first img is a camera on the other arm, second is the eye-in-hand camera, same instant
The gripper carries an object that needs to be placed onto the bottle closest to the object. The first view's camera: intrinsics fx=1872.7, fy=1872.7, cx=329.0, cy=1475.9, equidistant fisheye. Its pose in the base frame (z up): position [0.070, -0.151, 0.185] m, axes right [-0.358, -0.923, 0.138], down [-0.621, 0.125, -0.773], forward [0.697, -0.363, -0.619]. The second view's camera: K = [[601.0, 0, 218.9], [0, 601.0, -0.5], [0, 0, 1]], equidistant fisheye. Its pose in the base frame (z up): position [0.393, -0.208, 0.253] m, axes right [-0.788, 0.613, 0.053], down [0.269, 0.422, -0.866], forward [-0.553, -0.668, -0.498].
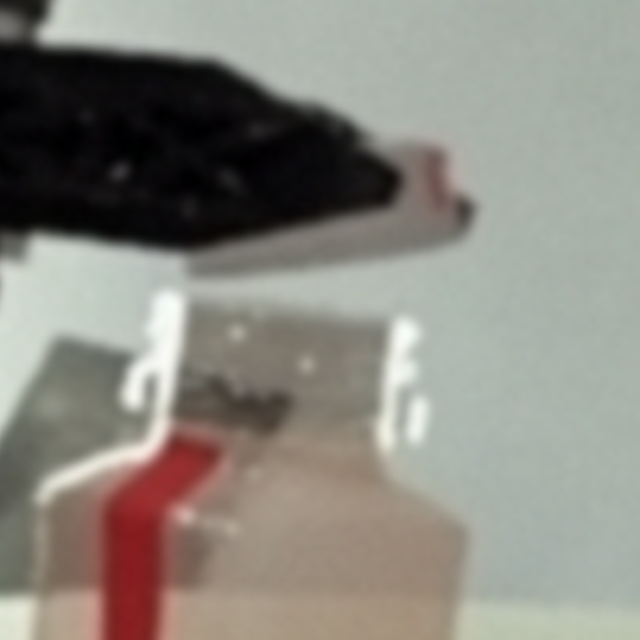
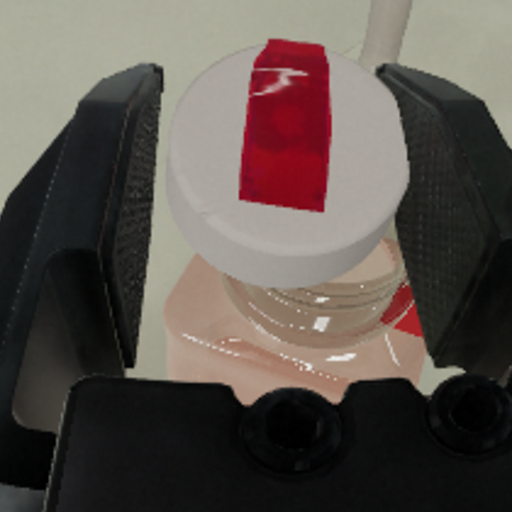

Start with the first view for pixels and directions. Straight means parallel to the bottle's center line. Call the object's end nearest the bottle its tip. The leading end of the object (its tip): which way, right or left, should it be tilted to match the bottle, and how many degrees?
Left, 16°
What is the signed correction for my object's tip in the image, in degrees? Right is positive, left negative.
-16°
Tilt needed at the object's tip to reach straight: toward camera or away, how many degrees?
Away, 7°
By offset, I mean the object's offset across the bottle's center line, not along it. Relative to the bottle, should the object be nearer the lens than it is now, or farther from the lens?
Nearer
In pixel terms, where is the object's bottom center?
(323, 258)
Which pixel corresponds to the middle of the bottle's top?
(289, 307)
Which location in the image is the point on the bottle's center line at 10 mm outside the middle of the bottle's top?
(299, 240)
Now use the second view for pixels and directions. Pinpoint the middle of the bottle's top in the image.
(335, 209)
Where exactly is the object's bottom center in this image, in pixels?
(283, 177)
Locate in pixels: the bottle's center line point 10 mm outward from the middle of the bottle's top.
(346, 171)
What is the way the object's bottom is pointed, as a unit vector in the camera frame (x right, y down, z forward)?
[-0.02, 0.68, 0.73]
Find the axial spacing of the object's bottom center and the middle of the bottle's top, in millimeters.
7.7 mm
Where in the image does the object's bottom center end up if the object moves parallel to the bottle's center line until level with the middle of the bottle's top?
(278, 206)
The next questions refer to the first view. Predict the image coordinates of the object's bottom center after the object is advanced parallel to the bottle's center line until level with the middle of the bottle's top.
(316, 307)
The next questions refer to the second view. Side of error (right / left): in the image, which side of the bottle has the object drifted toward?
Left
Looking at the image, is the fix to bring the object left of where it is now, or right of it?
The fix is to bring it right.
